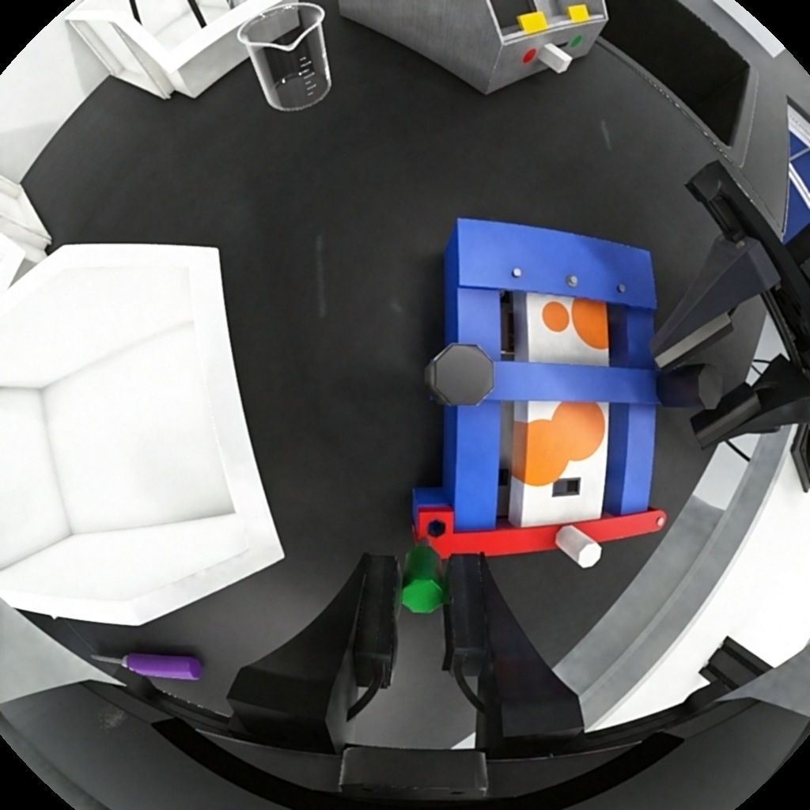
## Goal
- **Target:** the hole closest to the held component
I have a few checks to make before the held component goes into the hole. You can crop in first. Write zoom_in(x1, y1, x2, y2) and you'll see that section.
zoom_in(360, 480, 460, 580)
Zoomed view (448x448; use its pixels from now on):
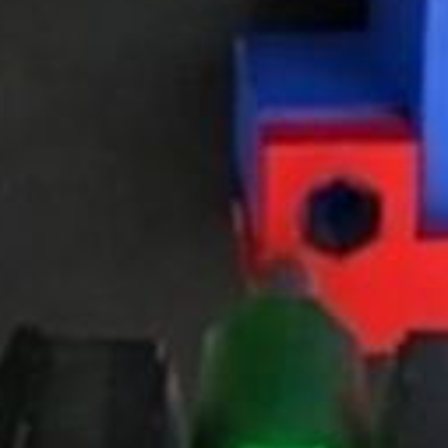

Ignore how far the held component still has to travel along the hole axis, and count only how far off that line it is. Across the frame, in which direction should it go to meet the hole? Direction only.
right

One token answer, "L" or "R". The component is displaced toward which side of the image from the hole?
L

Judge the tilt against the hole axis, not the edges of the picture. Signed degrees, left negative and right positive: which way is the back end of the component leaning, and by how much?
-6°

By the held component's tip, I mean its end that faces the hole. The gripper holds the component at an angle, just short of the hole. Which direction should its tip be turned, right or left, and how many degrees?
Left, 6 degrees

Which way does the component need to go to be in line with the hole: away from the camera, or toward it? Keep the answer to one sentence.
It needs to go toward the camera.

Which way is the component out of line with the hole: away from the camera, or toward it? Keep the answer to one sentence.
It is out of line away from the camera.

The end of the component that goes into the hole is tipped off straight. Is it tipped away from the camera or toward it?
away

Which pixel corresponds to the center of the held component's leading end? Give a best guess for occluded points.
(285, 263)

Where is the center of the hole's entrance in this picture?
(340, 216)

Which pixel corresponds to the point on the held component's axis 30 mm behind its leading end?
(281, 390)

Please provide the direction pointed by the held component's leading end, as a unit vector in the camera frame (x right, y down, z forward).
[0.06, -0.02, 1.00]

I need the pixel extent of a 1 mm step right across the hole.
9.6

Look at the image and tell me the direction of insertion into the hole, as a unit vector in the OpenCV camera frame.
[-0.04, -0.02, 1.00]

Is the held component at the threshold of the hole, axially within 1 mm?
yes

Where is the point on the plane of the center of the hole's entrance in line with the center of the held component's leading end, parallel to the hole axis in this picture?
(285, 261)

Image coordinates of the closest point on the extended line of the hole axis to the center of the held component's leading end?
(340, 218)
